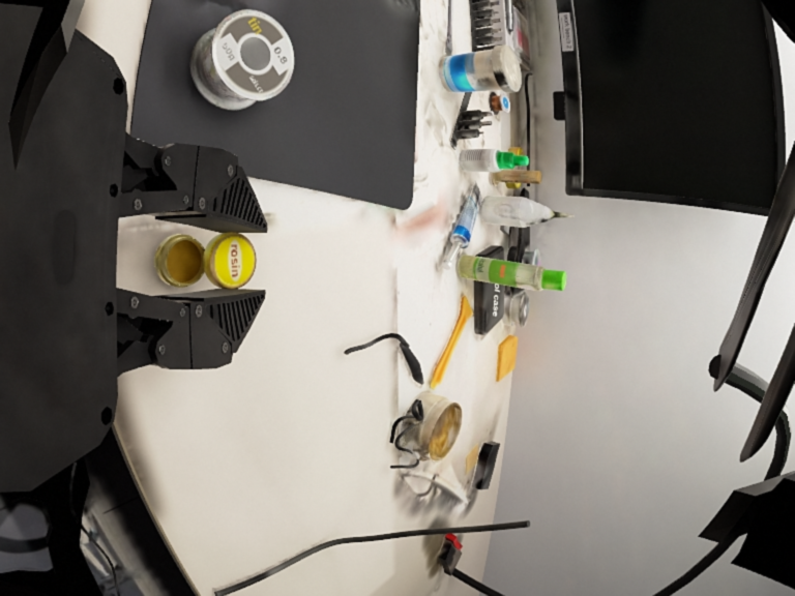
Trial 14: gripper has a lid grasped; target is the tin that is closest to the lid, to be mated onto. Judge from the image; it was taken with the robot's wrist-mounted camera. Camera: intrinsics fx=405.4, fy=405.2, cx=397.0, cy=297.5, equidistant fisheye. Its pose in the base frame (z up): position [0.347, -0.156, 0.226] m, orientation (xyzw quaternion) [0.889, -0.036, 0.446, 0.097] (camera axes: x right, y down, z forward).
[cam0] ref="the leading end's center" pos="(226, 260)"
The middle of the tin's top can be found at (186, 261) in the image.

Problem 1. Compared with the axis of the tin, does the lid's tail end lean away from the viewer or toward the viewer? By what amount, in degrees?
away, 2°
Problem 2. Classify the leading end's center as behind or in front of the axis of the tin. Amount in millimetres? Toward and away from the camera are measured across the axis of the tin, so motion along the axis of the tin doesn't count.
behind, 15.2 mm
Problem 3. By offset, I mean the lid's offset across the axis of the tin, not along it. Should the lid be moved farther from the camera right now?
No
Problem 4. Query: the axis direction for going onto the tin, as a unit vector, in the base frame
[0.00, 0.00, -1.00]
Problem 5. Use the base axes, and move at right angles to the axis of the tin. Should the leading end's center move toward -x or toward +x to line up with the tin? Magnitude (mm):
-x, 15.7 mm
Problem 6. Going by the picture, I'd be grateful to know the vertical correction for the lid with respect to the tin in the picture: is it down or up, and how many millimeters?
Down, 4.0 mm
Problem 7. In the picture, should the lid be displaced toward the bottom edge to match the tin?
Yes
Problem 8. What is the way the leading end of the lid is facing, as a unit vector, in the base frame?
[-0.05, -0.07, -1.00]
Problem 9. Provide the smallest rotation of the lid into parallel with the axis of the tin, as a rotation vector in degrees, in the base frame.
[4, -3, 0]
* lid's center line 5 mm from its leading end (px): (231, 260)
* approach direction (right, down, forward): [-0.80, -0.14, 0.58]
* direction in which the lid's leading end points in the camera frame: [-0.83, -0.07, 0.56]
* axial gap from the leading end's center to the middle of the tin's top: 19.4 mm
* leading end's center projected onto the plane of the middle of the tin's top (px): (210, 258)
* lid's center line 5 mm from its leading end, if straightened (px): (231, 261)
